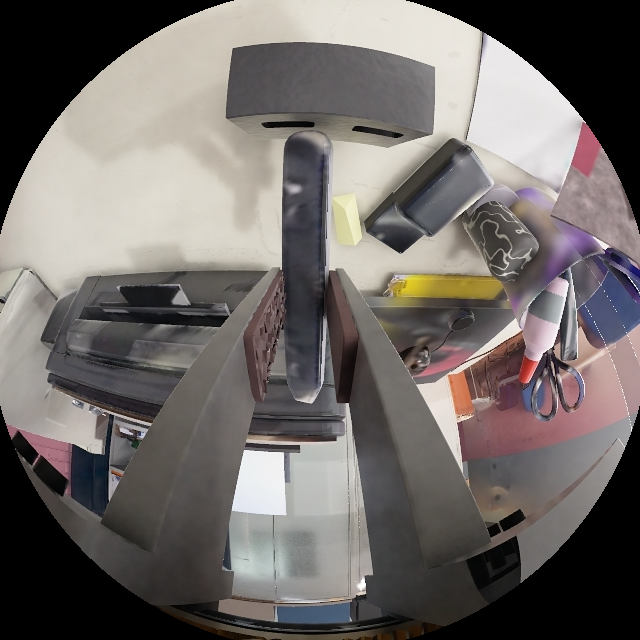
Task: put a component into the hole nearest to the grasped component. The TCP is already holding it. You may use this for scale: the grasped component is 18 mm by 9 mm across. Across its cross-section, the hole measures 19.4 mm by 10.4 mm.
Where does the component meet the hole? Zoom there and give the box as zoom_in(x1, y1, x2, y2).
zoom_in(210, 80, 400, 270)
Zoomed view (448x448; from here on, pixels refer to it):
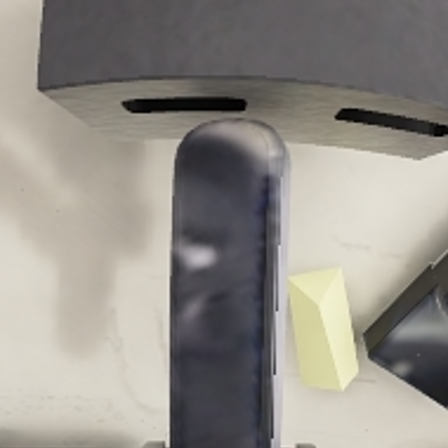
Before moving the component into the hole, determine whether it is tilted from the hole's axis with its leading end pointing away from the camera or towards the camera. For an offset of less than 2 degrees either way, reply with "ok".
Away
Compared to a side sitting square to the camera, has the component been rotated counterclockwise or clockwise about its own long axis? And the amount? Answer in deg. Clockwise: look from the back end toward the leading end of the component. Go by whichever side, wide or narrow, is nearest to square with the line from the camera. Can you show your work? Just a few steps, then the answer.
Across its leading end, its midline runs from [198, 128] to [271, 122]
Square to the camera, that would run from [196, 124] to [272, 126]
So it's rolled about 17° counterclockwise
So: Counterclockwise, 17 degrees
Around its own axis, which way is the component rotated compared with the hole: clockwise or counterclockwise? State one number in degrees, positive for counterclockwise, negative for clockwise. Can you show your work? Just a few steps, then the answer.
Across its leading end, its midline runs from [198, 128] to [271, 122]
Matched to the hole, that would run from [196, 124] to [272, 126]
So it's rolled about 17° counterclockwise
So: 17
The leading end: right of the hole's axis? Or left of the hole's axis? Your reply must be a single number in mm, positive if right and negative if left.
8.1
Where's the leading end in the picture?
[234, 124]
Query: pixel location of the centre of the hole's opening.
[184, 105]
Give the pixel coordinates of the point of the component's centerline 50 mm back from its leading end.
[226, 413]
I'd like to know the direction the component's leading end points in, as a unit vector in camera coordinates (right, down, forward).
[0.03, -0.91, -0.42]
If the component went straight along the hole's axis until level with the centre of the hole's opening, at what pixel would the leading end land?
[235, 108]
